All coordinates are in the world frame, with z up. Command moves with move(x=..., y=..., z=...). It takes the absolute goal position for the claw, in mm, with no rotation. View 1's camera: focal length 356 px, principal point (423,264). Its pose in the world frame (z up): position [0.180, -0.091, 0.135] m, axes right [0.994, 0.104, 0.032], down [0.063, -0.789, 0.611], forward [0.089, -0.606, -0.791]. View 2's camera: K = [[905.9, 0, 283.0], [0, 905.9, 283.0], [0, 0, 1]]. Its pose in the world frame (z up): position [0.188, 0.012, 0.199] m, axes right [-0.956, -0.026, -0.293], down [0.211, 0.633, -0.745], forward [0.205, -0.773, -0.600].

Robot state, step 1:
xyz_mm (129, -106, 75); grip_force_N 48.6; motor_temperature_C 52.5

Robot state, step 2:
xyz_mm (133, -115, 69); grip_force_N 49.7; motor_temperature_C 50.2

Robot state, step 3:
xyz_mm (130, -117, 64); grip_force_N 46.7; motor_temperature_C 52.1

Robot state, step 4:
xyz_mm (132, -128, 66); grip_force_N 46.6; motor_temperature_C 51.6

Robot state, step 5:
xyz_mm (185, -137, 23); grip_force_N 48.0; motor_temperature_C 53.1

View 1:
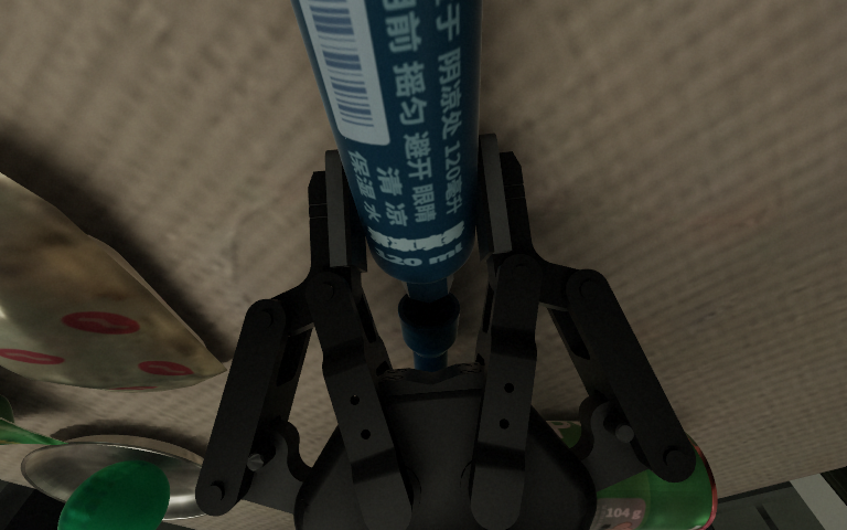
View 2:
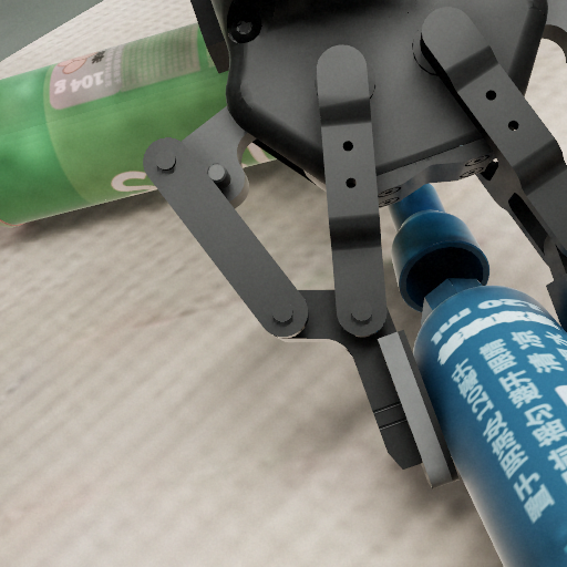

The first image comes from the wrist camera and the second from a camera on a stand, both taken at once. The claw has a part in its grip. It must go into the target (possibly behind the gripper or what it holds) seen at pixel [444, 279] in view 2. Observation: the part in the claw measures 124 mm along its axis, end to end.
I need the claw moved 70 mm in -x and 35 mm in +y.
move(x=115, y=-102, z=23)
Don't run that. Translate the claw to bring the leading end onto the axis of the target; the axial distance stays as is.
move(x=185, y=-137, z=25)
